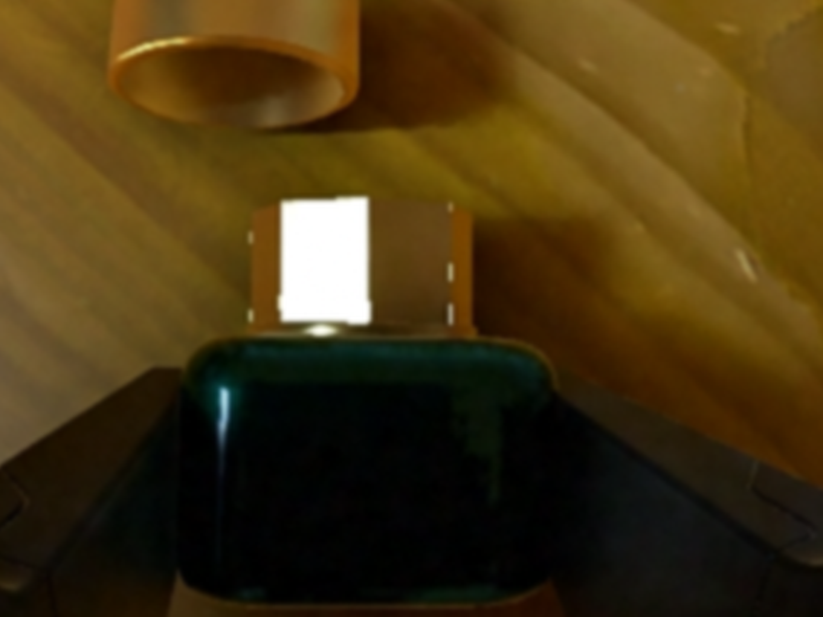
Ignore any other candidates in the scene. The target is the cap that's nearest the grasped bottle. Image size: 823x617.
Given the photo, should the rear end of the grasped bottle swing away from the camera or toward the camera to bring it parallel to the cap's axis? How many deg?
5° toward
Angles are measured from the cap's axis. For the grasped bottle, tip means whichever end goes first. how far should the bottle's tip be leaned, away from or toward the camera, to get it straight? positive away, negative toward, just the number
+5°
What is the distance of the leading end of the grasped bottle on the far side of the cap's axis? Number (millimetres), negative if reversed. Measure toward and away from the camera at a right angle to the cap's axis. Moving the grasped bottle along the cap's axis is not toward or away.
-1.2
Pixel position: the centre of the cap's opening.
(232, 90)
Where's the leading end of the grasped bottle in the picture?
(362, 209)
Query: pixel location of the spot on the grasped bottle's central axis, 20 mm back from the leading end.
(360, 382)
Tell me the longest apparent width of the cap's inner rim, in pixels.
220
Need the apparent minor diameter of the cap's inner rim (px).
77
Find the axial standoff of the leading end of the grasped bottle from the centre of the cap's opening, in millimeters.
14.7
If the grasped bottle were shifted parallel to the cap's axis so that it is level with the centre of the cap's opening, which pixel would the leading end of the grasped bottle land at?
(363, 91)
